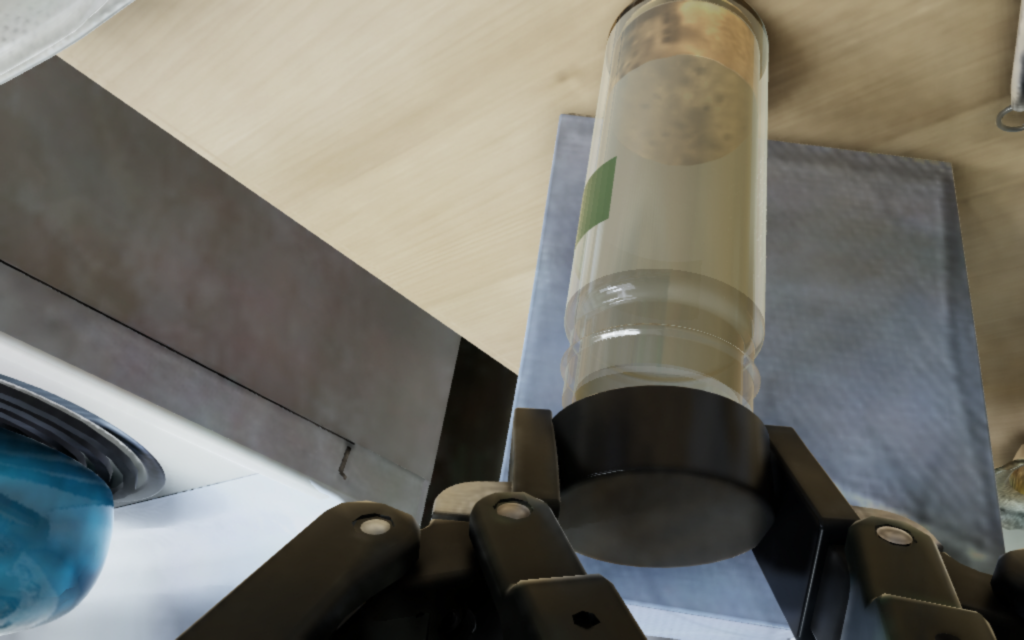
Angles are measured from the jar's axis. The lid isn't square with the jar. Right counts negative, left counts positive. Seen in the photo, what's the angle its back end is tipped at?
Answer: -5°

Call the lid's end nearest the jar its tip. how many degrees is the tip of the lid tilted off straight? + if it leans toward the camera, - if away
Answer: -5°

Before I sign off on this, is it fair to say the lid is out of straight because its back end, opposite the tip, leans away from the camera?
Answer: No

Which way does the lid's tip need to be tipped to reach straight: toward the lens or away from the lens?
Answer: Toward the lens, by 5°.

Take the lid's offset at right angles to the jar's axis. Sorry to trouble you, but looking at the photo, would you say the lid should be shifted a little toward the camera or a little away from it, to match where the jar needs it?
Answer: away

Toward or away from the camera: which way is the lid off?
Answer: Toward the camera

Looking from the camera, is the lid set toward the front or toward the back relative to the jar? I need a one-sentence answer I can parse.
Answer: It is set toward the front.
